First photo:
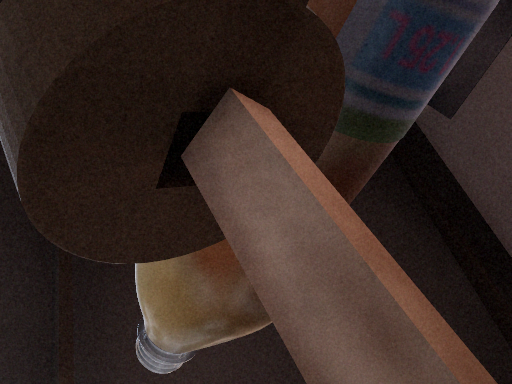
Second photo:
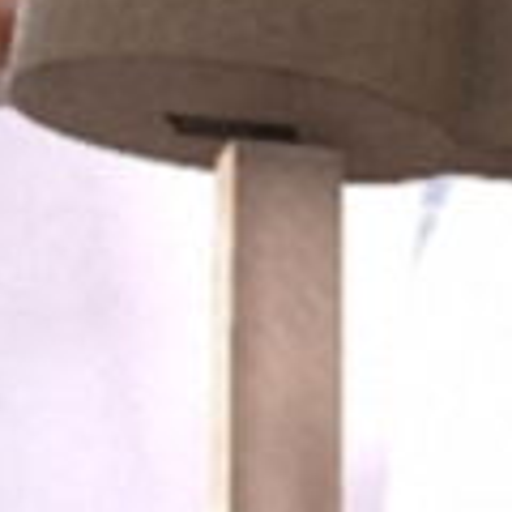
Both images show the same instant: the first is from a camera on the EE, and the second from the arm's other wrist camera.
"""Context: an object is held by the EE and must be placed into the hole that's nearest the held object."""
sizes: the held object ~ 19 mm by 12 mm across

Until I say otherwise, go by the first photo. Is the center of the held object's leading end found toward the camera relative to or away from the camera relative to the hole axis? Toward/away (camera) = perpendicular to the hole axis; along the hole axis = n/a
toward
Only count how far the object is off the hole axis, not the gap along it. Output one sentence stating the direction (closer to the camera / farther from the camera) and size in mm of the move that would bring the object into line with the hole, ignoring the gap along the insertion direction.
Move it 3.8 mm farther from the camera.
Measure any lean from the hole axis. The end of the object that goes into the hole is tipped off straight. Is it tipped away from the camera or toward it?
away
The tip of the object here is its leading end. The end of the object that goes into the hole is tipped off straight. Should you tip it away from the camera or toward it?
toward
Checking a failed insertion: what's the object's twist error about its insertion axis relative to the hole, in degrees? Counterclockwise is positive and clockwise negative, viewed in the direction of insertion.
-21.3°
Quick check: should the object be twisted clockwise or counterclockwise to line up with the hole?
counterclockwise
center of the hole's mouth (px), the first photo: (198, 150)
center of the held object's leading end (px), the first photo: (225, 132)
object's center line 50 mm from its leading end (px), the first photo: (332, 288)
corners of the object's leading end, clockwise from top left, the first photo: (229, 87), (269, 109), (221, 173), (180, 156)
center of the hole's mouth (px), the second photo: (234, 130)
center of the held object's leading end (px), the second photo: (278, 155)
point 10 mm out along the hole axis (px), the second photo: (226, 186)
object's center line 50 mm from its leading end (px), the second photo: (276, 440)
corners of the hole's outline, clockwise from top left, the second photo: (161, 112), (296, 126), (303, 148), (178, 135)
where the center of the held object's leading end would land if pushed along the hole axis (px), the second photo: (281, 139)
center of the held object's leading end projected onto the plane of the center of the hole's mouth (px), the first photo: (219, 124)
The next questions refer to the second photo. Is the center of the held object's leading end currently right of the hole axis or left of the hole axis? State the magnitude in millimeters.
right, 8.1 mm
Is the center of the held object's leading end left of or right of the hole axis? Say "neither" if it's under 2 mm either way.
right
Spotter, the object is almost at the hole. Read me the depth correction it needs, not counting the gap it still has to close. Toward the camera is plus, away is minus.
+1.6 mm
